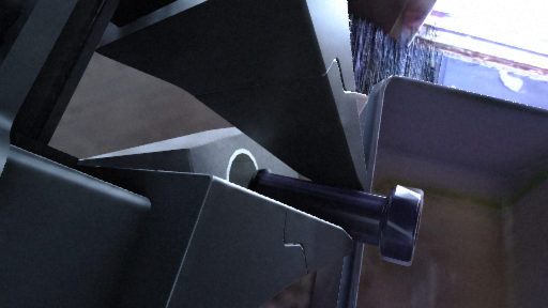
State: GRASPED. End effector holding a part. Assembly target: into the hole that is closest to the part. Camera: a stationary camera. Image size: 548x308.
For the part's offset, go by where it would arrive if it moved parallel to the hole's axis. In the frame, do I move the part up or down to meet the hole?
up
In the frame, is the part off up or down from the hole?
down
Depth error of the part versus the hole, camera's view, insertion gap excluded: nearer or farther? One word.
farther
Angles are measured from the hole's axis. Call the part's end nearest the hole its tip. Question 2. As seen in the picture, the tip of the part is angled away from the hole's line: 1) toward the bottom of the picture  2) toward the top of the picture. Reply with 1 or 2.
2
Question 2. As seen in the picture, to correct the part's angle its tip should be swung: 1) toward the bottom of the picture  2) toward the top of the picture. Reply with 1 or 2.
1
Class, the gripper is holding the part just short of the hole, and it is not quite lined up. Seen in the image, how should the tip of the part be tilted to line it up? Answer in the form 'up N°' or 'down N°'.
down 14°
